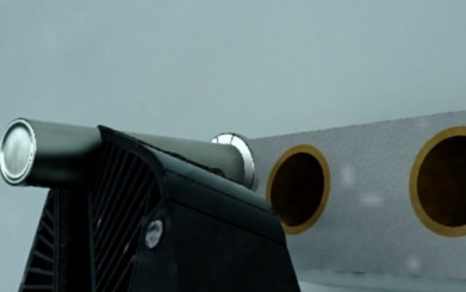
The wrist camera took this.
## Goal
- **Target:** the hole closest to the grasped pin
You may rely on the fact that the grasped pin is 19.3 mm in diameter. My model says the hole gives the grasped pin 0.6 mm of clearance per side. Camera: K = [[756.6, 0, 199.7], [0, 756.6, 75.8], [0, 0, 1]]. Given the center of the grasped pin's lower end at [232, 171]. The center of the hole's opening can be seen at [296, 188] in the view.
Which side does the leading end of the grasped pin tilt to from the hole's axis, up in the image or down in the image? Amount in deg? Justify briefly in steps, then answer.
Leading end at [232, 171]
50 mm back along its center line: [73, 156]
If it were straight, that would be at [59, 120]
The difference has a component of 30.2 px down in the image
At about 4.71 px/mm, that's 30.2 / 4.71 = 6.4 mm
Its rear end leans asin(6.4 / 50) = 7° that way, so its leading end points up in the image
Final answer: up, 7°
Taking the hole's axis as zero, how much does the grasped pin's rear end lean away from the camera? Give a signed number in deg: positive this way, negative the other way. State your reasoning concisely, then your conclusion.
If it were straight, the grasped pin would be seen about 52° from end-on
It's seen about 42° from end-on
Its rear end leans 52 - 42 = 10° towards the camera, so its leading end points away from the camera
Final answer: -10
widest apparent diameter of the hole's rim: 76 px
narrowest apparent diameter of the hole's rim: 51 px
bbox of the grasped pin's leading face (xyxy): [205, 133, 261, 209]
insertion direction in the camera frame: [0.78, 0.29, 0.55]
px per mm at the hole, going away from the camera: 2.5
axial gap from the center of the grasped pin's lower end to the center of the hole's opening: 23.0 mm
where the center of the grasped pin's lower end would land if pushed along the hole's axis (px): [297, 190]
